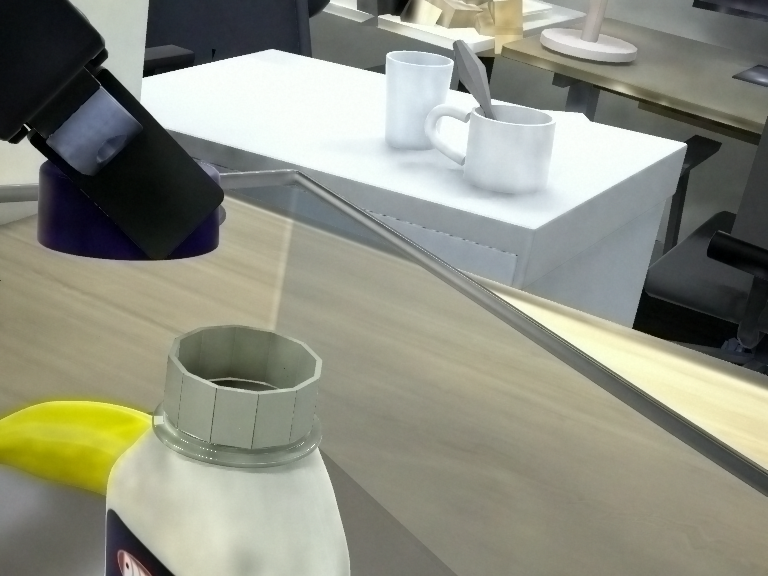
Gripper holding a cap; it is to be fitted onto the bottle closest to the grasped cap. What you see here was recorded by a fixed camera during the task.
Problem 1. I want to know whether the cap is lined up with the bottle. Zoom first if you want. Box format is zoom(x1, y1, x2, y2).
zoom(0, 50, 470, 520)
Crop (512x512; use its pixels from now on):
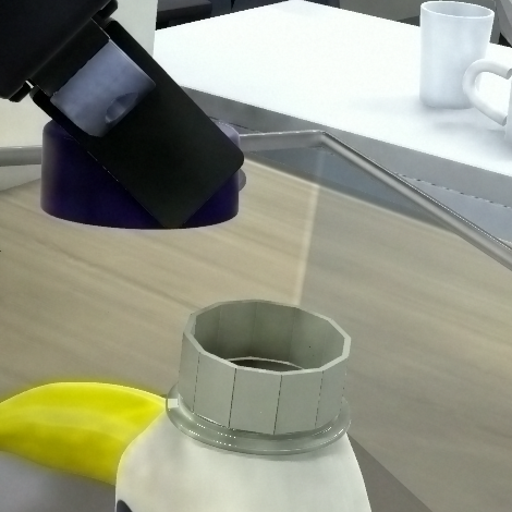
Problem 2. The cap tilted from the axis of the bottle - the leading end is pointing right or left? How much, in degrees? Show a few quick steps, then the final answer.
Leading end at (140,208)
10 mm back along its center line: (141,162)
If it were straight, that would be at (143,164)
The difference has a component of 2.6 px left
At about 4.82 px/mm, that's 2.6 / 4.82 = 0.5 mm
Its back end leans asin(0.5 / 10) = 3° that way, so its leading end points right
Answer: 3° right
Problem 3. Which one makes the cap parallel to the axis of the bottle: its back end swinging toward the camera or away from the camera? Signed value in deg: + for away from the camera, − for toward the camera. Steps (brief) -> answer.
If it were straight, the cap would be seen about 68° from end-on
It's seen about 77° from end-on
Its back end leans 77 - 68 = 9° away from the camera, so its leading end points toward the camera
Answer: -9
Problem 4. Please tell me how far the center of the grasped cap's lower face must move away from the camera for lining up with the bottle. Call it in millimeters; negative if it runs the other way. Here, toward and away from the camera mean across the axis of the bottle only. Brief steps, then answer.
Leading end at (140,208), bottle at (268,334)
Gap along the axis ≈ 22.0 mm
Pushed straight on, it lands at (132,302)
Its miss has a component of 19.2 px away from the camera
Scale that way ≈ 1.99 px/mm
Offset = 19.2 / 1.99 = 9.6 mm
Answer: -9.6
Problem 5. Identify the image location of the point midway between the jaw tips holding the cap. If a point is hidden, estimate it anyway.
(187,173)
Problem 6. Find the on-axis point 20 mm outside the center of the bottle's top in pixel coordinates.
(279,249)
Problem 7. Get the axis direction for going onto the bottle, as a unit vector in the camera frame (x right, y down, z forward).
[-0.15, 0.91, 0.38]
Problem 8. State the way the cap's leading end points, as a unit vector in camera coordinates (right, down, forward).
[-0.08, 0.97, 0.24]
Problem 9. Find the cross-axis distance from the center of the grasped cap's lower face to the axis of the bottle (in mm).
31.5
